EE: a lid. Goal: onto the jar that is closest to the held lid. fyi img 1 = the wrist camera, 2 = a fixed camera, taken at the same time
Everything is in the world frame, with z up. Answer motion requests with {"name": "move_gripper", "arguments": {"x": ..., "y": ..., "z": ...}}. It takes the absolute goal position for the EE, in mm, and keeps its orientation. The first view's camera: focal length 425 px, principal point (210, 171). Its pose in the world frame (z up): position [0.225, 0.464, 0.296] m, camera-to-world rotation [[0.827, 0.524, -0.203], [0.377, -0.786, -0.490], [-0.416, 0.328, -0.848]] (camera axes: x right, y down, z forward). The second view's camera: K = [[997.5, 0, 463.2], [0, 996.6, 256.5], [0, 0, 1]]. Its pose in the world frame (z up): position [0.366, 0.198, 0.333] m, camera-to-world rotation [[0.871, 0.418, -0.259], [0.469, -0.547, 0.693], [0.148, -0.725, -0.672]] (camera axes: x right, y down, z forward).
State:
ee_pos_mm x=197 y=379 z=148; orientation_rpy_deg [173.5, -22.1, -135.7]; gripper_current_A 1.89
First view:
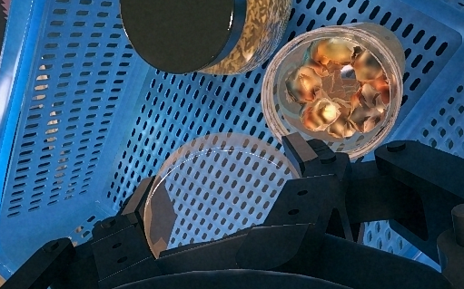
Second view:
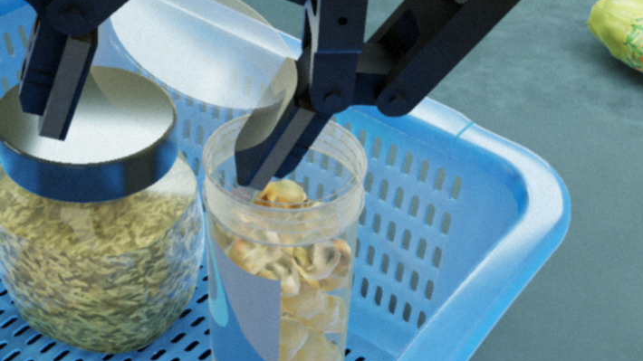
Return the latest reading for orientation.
[173.5, -22.1, -135.7]
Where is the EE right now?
x=197 y=379 z=148
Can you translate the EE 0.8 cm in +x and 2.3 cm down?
{"name": "move_gripper", "arguments": {"x": 205, "y": 379, "z": 125}}
